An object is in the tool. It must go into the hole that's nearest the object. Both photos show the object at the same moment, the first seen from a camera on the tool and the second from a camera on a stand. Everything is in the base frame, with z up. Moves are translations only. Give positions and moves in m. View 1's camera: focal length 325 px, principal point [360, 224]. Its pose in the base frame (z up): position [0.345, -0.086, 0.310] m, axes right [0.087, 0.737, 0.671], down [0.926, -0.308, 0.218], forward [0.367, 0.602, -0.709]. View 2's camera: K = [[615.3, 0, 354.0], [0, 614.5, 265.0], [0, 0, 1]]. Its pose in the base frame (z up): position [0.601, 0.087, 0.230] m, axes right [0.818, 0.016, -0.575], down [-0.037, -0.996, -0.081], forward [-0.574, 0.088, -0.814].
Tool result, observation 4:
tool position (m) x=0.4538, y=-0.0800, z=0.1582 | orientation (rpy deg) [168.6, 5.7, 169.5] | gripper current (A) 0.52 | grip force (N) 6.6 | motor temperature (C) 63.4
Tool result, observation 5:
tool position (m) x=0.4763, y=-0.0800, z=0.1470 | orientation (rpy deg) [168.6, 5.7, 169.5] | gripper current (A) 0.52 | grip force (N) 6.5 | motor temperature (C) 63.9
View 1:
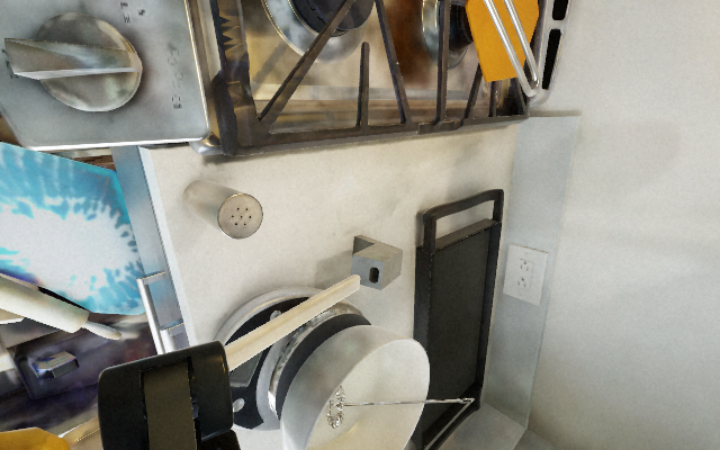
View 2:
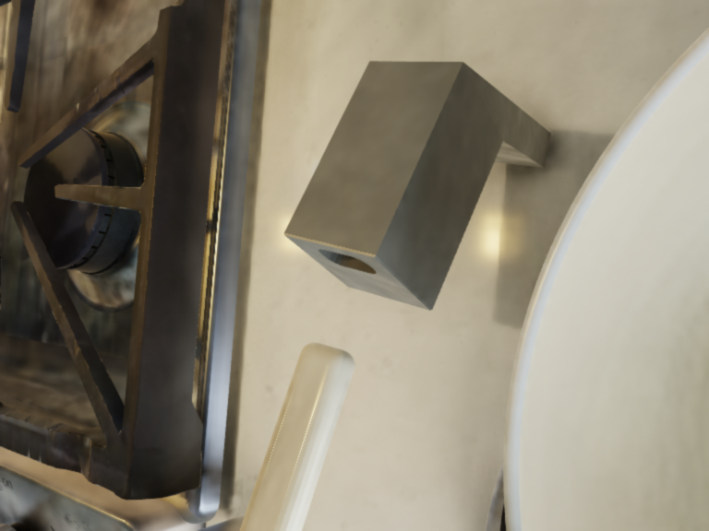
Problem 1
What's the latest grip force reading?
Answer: 6.5 N
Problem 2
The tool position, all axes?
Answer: x=0.4763, y=-0.0800, z=0.1470
